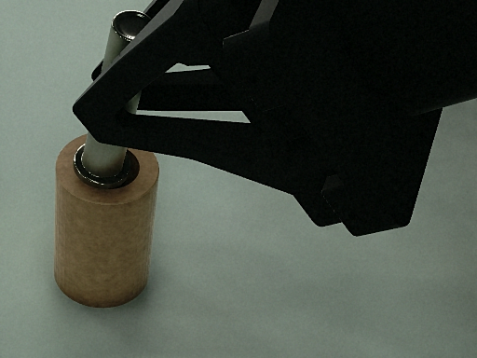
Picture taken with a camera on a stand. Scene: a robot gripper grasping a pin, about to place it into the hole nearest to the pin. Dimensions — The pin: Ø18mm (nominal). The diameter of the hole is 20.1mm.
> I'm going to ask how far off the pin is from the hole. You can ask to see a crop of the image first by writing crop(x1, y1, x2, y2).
crop(0, 90, 160, 250)
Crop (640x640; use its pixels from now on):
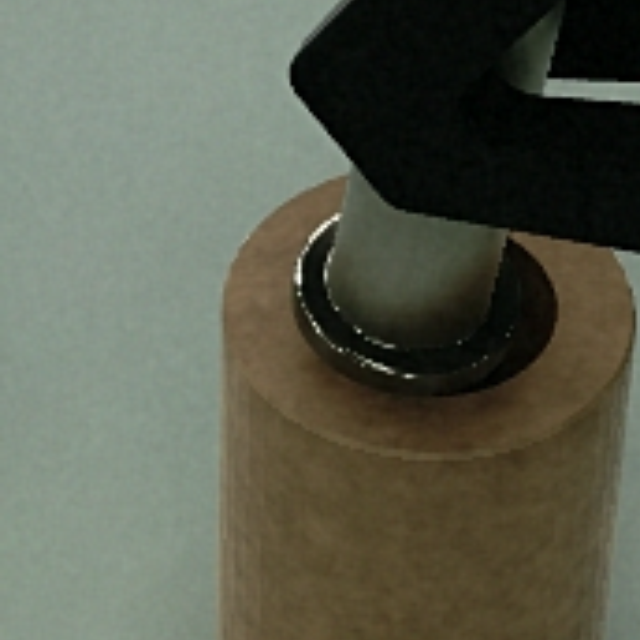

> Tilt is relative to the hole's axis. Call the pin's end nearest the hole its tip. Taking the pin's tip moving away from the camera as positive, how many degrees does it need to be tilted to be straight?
-5°

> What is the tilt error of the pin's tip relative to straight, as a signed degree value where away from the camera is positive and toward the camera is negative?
+5°

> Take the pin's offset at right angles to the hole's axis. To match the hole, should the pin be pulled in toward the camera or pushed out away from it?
Pushed out

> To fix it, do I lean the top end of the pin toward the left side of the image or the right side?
Left side

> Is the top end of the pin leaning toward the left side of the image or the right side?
Right side

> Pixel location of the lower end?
(403, 309)

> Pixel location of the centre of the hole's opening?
(430, 304)

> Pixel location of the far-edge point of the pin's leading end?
(409, 222)

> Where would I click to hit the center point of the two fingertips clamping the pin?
(378, 66)

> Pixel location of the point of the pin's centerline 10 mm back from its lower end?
(423, 227)

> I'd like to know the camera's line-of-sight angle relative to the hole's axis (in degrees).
45

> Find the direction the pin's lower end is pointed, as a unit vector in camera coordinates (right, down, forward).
[-0.23, 0.62, 0.75]

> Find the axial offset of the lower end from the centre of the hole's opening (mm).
1.4

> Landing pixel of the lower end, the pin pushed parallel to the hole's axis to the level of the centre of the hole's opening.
(403, 322)

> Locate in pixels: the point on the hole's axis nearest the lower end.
(431, 291)
